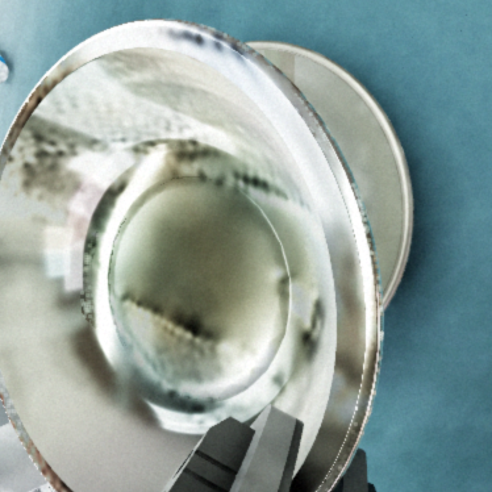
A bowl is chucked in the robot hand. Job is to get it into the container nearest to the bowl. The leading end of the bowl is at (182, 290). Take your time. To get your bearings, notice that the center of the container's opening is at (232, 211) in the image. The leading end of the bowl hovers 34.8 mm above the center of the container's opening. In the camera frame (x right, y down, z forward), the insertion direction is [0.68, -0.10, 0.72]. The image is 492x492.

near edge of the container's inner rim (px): (395, 160)
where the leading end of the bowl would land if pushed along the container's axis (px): (244, 268)

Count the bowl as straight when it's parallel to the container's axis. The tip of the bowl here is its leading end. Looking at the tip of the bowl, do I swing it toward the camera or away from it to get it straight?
Toward
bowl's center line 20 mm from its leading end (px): (136, 296)

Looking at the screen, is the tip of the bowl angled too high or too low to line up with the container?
Too low
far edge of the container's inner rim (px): (135, 241)
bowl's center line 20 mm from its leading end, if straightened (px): (132, 306)

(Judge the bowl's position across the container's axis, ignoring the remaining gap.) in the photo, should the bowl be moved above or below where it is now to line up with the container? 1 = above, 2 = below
1
